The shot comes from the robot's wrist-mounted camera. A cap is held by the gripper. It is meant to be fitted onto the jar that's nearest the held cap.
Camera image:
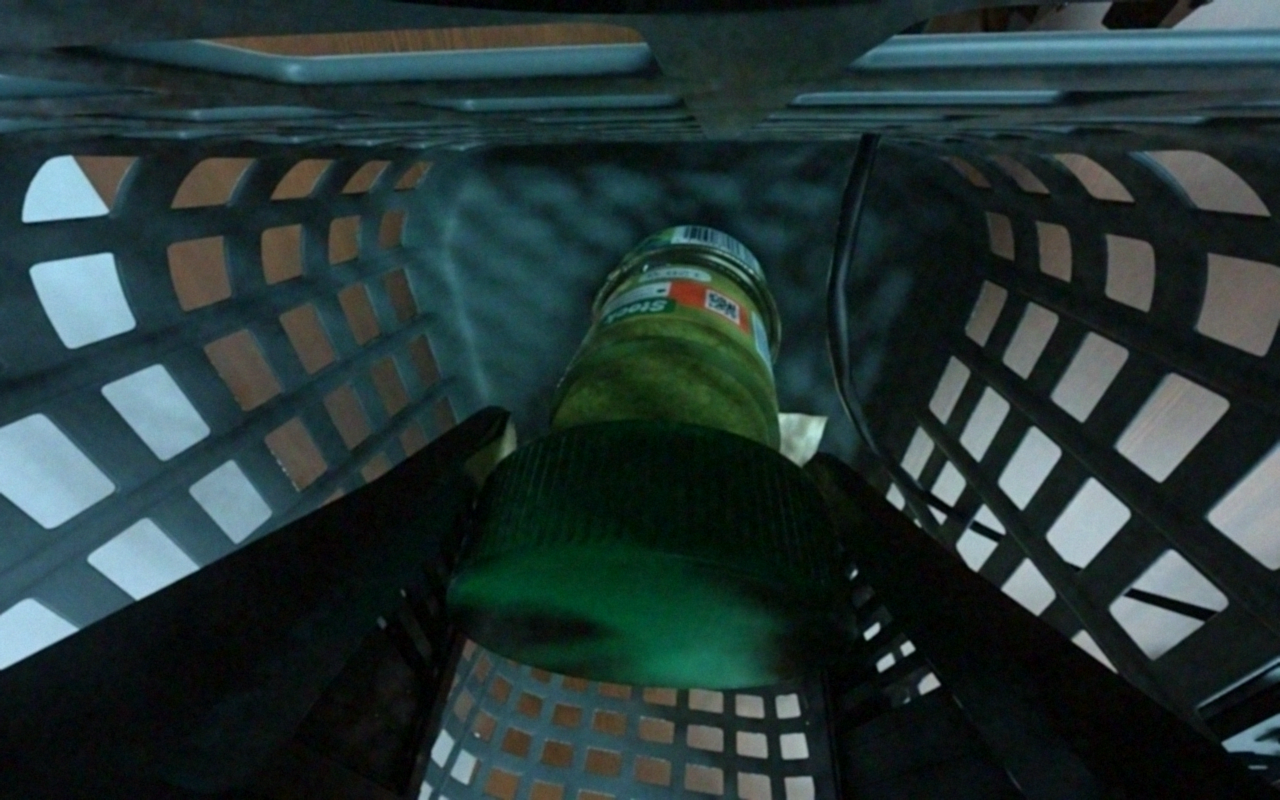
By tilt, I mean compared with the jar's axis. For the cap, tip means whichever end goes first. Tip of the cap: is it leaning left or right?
Left.
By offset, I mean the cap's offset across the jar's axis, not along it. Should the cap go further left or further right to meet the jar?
left
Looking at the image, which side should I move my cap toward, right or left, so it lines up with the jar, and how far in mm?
Left, 1.4 mm
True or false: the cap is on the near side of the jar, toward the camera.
True
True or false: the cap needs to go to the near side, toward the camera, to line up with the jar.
False
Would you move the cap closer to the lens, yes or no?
No
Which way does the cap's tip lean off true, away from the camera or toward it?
Toward
